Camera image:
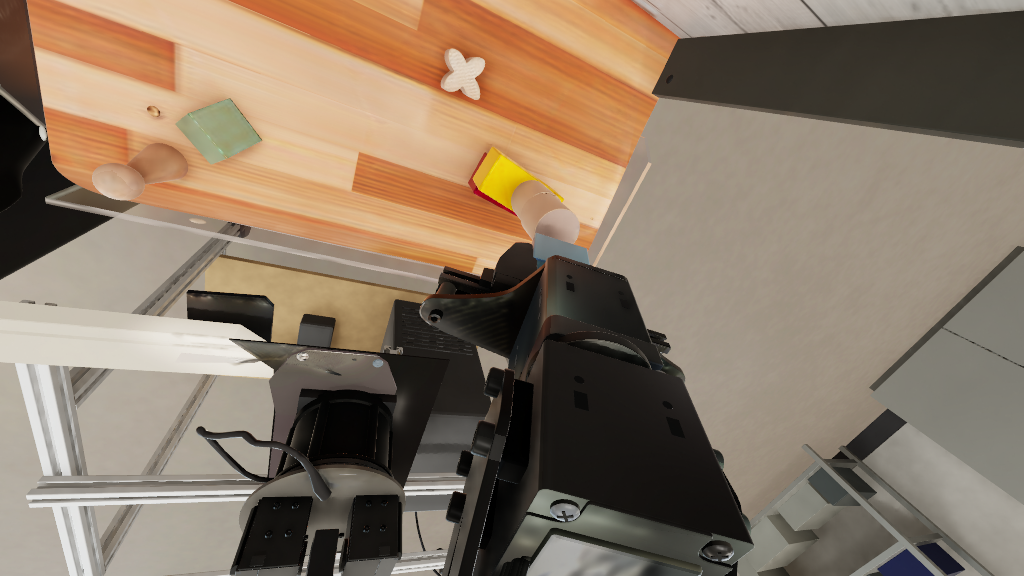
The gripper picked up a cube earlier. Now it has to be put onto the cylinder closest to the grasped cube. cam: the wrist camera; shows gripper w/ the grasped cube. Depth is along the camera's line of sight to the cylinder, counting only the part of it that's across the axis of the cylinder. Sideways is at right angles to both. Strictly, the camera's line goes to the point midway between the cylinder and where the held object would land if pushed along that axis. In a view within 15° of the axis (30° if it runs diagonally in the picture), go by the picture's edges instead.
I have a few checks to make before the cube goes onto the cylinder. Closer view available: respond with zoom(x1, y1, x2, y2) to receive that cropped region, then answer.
zoom(460, 180, 620, 340)
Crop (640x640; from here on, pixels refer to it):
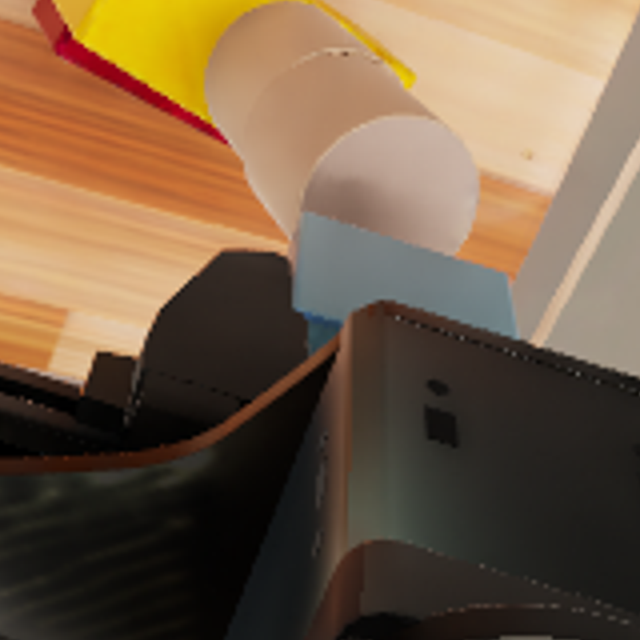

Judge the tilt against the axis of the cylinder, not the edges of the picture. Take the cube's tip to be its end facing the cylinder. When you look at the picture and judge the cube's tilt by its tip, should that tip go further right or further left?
The tip should go further left.
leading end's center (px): (368, 334)
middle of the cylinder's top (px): (390, 209)
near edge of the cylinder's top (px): (335, 141)
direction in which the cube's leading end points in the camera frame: [0.10, -0.53, 0.84]
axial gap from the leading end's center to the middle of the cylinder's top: 22.1 mm
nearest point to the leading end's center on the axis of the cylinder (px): (448, 272)
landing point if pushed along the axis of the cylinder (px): (317, 267)
